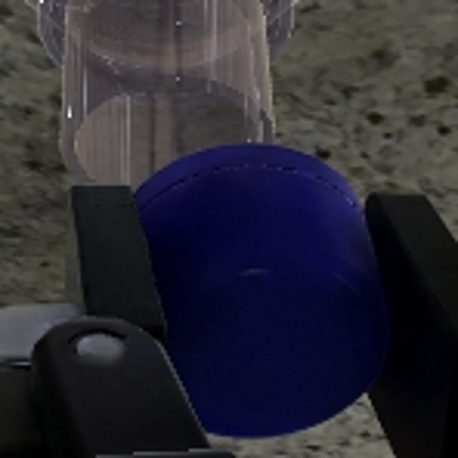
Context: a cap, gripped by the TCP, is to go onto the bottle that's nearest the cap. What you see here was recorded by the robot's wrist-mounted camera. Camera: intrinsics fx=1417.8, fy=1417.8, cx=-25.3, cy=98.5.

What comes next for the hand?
Tilt the cap's tail end 5° to the left and 12° further from the camera, pivoting on its leading end. Move the cap 7.8 mm to the left and 10.2 mm nearer to the camera. Then slide it straight on.

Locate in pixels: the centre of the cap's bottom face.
(237, 240)

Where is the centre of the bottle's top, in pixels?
(166, 147)

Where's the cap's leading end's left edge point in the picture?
(112, 250)

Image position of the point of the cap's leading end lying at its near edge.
(233, 142)

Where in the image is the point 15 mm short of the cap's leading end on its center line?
(255, 330)

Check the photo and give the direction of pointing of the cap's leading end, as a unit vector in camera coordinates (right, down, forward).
[0.02, -0.59, 0.81]

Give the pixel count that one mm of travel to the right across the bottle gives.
8.5

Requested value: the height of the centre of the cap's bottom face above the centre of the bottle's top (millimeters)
6.4 mm

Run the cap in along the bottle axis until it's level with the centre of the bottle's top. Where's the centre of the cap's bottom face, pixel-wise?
(235, 198)

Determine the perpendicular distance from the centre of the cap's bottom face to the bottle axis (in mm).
12.9 mm
